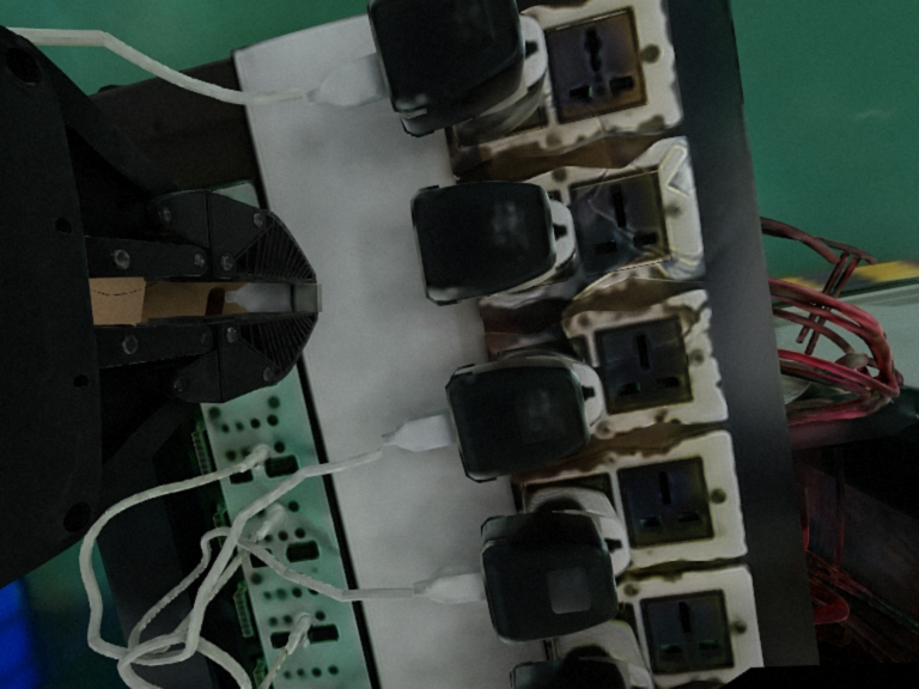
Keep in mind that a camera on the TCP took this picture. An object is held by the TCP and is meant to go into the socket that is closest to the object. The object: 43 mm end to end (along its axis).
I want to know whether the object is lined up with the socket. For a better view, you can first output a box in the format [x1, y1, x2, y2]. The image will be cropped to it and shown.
[160, 200, 340, 380]
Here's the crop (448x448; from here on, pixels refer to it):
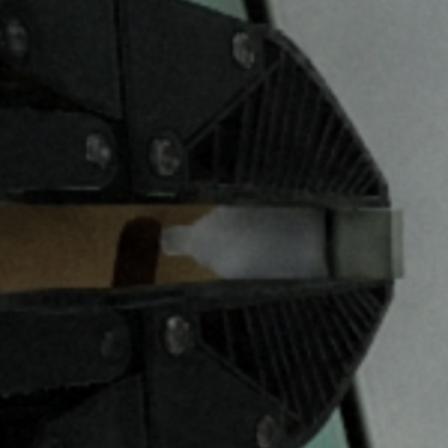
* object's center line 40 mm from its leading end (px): [381, 243]
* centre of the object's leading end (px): [168, 240]
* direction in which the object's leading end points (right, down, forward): [-0.99, -0.03, 0.12]
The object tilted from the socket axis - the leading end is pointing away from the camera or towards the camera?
away
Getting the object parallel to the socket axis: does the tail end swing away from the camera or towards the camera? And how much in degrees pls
away, 7°
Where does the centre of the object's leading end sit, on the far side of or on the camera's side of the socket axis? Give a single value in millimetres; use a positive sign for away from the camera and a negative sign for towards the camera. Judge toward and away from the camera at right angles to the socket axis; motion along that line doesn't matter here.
3.1
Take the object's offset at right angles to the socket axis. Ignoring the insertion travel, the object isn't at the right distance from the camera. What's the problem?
It's too far from the camera.
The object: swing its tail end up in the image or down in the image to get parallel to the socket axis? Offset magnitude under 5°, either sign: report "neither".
down
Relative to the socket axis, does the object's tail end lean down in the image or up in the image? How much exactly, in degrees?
up, 12°
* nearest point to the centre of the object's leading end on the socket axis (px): [148, 278]
